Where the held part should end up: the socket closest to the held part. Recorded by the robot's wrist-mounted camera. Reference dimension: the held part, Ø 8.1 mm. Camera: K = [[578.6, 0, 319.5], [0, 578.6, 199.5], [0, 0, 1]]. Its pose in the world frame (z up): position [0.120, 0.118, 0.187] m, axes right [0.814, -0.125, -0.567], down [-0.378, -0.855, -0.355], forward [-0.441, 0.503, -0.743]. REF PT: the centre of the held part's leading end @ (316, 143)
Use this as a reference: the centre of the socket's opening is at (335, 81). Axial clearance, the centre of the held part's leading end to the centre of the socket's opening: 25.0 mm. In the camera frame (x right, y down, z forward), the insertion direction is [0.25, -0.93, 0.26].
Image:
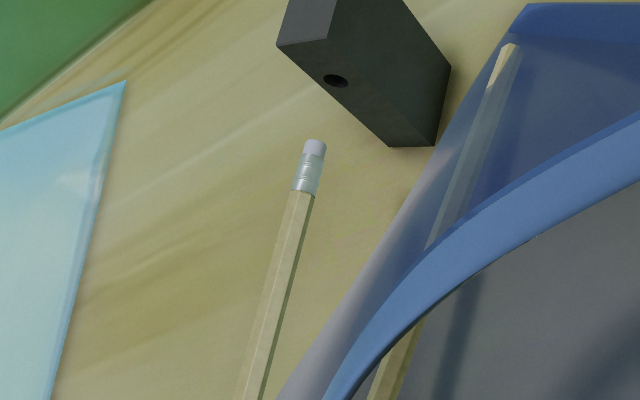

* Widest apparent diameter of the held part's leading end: 22 px
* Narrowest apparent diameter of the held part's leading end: 9 px
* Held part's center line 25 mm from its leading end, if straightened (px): (296, 217)
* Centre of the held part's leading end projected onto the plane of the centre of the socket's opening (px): (335, 73)
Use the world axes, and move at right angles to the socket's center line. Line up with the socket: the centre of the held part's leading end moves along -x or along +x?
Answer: -x
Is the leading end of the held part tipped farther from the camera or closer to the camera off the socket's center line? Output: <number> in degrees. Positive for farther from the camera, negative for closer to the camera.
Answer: 3.7
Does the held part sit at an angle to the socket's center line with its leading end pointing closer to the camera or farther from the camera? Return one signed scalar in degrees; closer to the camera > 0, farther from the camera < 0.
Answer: -3.7
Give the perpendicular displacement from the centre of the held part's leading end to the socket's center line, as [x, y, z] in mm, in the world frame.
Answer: [-2.6, 1.3, -4.2]
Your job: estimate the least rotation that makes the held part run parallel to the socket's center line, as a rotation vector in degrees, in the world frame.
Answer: [2, -1, -3]
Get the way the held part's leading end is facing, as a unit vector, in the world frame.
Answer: [0.40, 0.92, -0.05]
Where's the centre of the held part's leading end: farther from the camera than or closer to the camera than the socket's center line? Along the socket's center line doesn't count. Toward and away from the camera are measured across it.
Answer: Closer
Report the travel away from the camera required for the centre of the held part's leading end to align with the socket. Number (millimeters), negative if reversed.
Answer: 5.1
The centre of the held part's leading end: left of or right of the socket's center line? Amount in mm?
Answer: 0.7 mm left
